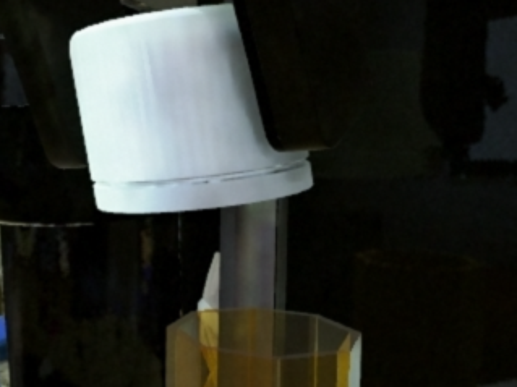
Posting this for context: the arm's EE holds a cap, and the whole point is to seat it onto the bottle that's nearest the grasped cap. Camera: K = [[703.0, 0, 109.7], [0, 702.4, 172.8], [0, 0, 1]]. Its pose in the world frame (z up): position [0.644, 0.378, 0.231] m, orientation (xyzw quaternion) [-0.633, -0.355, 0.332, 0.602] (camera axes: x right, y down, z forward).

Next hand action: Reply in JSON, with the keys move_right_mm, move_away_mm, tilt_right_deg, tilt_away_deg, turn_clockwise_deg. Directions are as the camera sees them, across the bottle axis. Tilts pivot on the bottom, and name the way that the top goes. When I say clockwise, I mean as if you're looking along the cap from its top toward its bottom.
{"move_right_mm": 8.5, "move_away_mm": -5.5, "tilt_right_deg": 7, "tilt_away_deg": 3, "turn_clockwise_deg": 0}
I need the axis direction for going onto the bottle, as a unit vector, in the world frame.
[0.00, 0.00, -1.00]
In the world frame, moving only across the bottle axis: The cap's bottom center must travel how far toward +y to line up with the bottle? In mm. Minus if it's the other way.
3
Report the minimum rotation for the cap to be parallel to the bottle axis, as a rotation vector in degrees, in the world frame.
[-7, 2, 0]
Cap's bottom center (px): [203, 194]
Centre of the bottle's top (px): [262, 329]
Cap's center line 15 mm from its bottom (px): [191, 90]
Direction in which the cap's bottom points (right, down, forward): [0.12, 0.99, 0.09]
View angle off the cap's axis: 82.5°
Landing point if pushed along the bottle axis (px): [201, 316]
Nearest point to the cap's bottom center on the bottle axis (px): [265, 199]
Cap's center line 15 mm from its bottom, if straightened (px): [204, 90]
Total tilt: 7.6°
